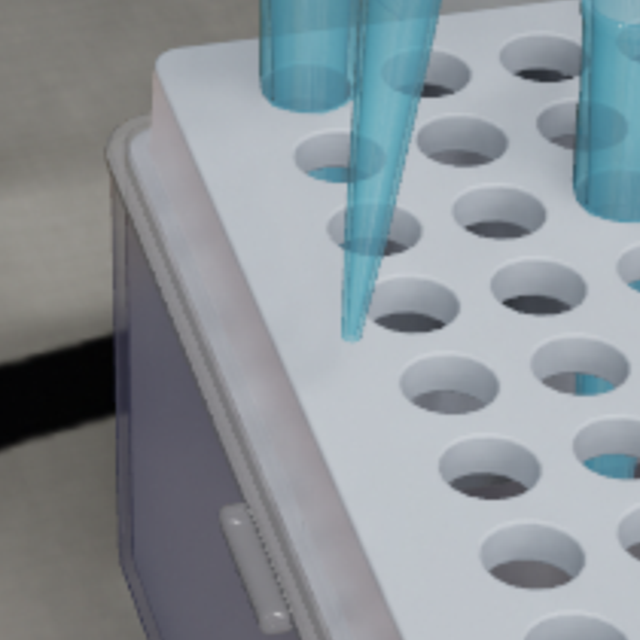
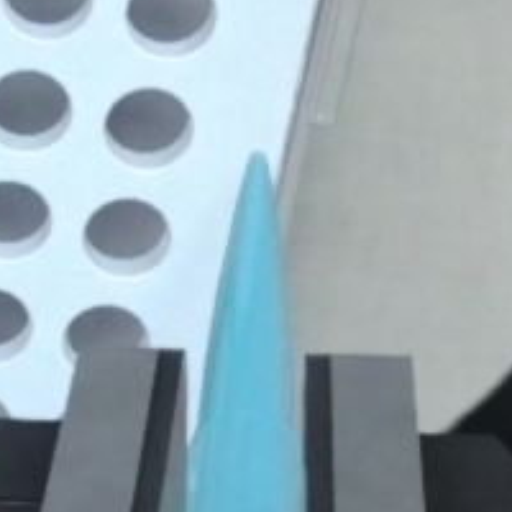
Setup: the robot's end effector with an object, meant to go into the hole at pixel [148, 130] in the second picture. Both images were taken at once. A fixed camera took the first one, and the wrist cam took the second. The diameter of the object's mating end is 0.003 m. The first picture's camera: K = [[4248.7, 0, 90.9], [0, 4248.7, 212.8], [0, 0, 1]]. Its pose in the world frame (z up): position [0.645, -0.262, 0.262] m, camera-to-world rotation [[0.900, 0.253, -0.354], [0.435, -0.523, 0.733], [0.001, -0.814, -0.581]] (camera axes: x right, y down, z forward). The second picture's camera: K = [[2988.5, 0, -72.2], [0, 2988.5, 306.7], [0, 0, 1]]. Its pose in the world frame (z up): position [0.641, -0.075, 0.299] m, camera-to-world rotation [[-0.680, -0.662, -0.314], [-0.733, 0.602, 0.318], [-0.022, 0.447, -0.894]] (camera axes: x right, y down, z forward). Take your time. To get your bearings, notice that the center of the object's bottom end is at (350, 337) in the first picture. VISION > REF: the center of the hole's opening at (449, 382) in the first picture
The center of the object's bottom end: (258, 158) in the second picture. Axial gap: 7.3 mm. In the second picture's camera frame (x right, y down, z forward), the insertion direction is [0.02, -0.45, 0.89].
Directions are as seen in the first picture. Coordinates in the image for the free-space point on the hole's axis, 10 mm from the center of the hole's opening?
(455, 278)
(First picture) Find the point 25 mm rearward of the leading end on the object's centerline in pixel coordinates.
(392, 55)
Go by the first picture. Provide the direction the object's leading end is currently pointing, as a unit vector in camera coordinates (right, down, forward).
[-0.09, 0.83, 0.55]
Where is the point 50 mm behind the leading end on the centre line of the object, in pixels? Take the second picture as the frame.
(245, 449)
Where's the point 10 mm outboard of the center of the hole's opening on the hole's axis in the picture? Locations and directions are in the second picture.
(153, 177)
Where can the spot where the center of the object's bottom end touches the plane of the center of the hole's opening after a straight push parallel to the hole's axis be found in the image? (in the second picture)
(251, 124)
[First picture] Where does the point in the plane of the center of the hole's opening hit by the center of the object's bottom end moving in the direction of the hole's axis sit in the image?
(347, 413)
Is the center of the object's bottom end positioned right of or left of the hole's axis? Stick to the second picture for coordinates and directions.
Right
